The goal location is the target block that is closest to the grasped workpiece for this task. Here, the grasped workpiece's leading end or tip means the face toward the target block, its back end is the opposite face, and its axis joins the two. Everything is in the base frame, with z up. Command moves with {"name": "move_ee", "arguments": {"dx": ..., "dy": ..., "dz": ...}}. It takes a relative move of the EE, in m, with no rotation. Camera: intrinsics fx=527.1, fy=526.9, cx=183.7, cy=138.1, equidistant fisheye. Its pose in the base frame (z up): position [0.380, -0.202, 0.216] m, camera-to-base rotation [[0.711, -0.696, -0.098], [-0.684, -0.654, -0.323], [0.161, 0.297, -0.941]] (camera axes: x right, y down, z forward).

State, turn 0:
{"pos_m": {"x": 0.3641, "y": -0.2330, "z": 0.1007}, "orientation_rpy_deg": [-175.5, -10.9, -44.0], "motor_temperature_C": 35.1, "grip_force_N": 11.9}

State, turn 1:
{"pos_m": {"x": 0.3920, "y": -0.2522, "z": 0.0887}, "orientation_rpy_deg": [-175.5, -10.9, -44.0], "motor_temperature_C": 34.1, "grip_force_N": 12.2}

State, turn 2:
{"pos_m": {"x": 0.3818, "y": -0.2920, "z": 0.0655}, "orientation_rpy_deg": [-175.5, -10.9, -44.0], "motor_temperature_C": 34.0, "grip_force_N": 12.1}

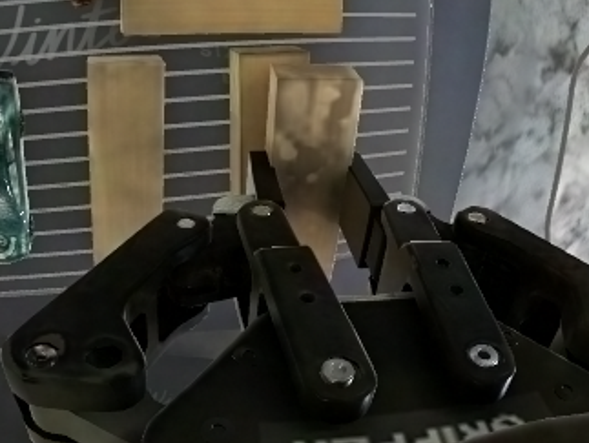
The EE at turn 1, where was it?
{"x": 0.3920, "y": -0.2522, "z": 0.0887}

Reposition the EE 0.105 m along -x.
{"name": "move_ee", "arguments": {"dx": -0.1050, "dy": 0.0000, "dz": 0.0000}}

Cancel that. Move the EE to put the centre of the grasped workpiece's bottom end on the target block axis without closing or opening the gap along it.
{"name": "move_ee", "arguments": {"dx": -0.0031, "dy": 0.0032, "dz": 0.0000}}
